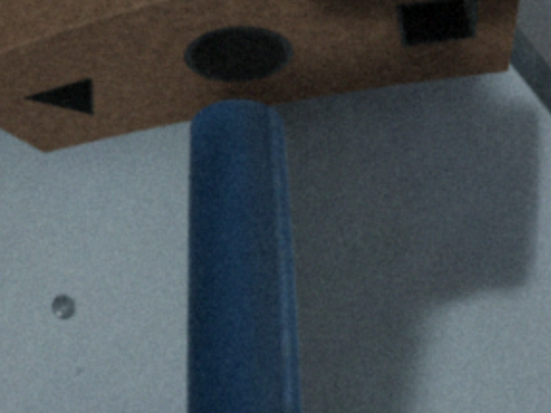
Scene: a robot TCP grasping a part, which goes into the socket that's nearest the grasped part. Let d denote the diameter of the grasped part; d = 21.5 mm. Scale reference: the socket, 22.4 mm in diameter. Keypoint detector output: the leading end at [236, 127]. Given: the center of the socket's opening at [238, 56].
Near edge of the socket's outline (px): [237, 30]
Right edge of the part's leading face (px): [284, 126]
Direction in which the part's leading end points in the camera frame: [-0.01, -0.92, 0.38]
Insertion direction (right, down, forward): [-0.04, -0.98, 0.18]
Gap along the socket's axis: 16.7 mm
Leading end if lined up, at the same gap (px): [242, 119]
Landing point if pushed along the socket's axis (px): [233, 65]

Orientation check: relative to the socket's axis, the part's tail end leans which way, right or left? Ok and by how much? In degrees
1 degree left

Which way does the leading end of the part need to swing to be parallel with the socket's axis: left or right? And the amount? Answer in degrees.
1 degree left

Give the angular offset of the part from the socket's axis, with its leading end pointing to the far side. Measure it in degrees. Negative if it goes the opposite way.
12

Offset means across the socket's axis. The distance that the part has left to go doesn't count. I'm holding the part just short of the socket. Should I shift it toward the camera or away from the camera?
I should shift it toward the camera.

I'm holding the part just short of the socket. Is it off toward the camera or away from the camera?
It's off away from the camera.

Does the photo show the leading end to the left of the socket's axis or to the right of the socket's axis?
Left
